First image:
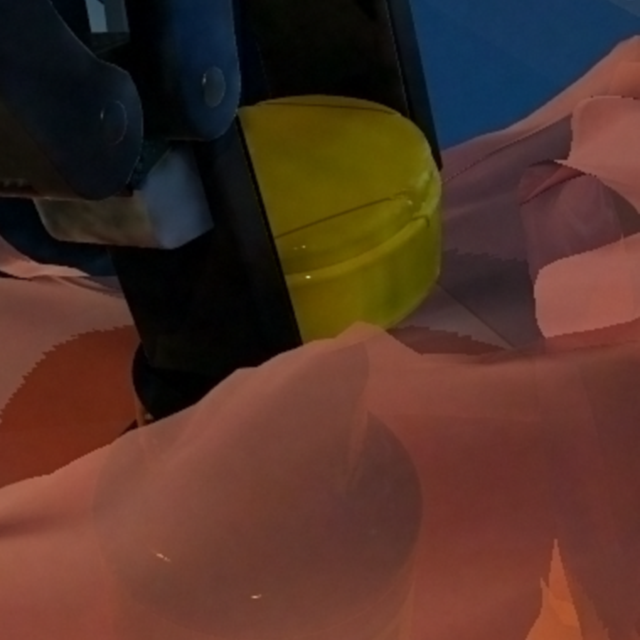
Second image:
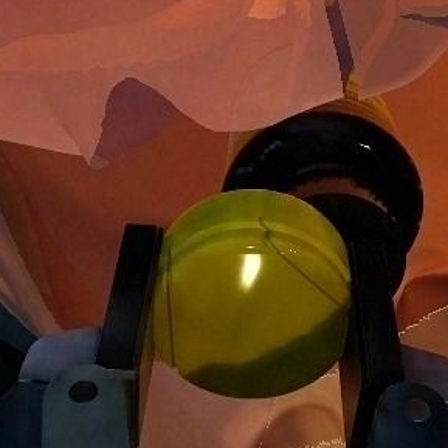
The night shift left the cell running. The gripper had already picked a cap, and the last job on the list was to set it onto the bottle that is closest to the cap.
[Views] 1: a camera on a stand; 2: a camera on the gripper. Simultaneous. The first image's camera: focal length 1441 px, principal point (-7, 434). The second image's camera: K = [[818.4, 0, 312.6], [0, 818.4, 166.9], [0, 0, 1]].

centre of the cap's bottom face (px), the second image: (253, 272)
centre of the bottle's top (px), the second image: (330, 262)
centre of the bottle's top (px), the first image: (248, 364)
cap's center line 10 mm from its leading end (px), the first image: (288, 210)
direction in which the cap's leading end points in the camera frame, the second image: [-0.04, -0.48, 0.88]
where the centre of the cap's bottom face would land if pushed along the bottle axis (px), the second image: (253, 261)
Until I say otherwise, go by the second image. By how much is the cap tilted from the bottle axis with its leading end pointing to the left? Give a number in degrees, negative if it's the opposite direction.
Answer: -1.3
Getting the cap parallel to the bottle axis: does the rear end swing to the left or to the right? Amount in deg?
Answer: right, 1.3°
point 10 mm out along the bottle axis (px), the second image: (334, 286)
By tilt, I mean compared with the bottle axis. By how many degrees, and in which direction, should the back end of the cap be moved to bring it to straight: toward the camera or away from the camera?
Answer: 7.1°, toward the camera
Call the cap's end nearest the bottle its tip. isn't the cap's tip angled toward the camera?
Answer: yes
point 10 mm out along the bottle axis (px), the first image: (246, 310)
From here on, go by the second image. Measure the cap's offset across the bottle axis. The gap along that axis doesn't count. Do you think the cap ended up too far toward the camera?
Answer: Yes
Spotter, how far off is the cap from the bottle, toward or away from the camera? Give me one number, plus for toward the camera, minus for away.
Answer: +1.6 mm
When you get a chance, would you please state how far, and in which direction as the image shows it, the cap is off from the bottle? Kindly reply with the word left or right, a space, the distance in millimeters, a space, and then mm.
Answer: left 16.3 mm
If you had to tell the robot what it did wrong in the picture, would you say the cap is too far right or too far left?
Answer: I'd say it's too far left.
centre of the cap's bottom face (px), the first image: (296, 268)
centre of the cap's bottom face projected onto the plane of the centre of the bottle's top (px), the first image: (296, 293)
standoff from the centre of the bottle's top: 4.7 mm
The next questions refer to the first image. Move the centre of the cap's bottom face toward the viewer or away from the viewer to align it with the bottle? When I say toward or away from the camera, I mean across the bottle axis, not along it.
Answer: toward
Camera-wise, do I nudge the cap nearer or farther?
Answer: nearer
